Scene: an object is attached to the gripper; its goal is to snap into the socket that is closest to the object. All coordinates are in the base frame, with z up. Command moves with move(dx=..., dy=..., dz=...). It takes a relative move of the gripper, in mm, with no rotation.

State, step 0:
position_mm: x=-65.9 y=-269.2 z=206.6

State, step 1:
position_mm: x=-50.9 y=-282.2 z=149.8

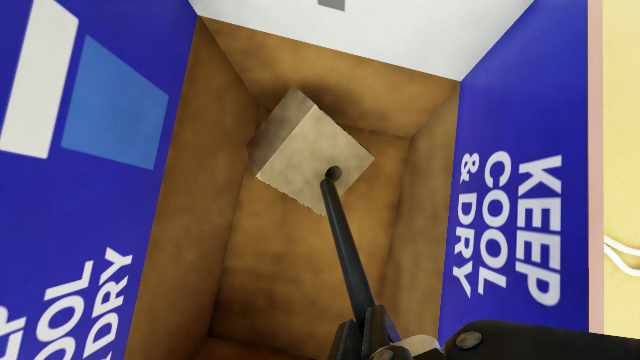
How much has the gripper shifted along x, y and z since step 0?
x=15.0 y=-13.0 z=-56.8

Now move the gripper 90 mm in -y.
move(dx=0.0, dy=-90.0, dz=0.0)
